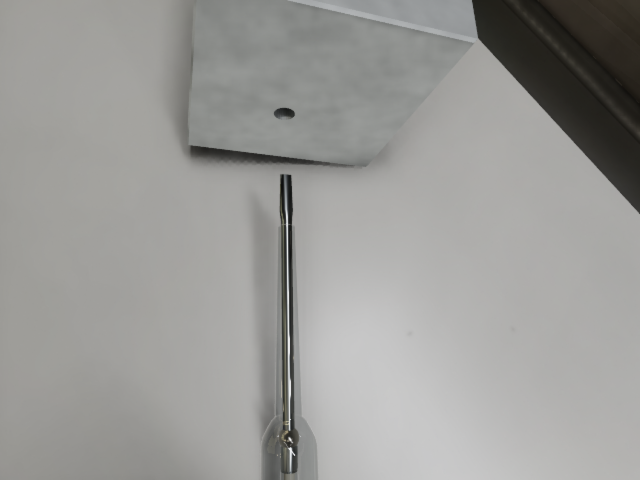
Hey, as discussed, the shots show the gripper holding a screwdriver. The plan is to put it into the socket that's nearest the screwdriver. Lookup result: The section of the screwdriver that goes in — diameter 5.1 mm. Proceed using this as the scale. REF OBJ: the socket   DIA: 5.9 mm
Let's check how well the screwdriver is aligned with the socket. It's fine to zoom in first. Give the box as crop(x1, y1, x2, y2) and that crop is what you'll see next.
crop(180, 80, 470, 370)
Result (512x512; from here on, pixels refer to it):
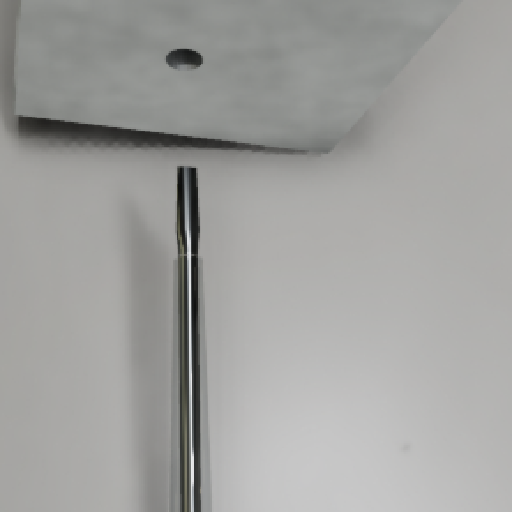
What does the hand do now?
Swing the screwdriver's tail end 10° toward the camera, pivoting on its leading end. Shift the screwdriver 1.5 mm away from the camera. Then slide it straight in.
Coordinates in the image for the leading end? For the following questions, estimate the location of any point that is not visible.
(186, 167)
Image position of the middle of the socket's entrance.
(184, 59)
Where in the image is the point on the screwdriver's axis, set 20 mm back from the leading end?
(188, 301)
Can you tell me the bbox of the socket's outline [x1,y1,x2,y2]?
[165, 49, 202, 70]
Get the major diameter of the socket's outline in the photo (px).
37
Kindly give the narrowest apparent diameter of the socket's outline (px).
21
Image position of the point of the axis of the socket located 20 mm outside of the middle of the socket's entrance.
(184, 175)
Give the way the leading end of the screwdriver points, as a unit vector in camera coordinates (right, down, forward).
[-0.02, -0.99, 0.13]
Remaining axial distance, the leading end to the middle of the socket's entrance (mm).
19.3 mm
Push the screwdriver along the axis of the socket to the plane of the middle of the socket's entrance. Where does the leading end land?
(186, 54)
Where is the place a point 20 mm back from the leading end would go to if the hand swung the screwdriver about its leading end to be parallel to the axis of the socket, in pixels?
(187, 296)
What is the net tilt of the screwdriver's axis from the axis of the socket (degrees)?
10
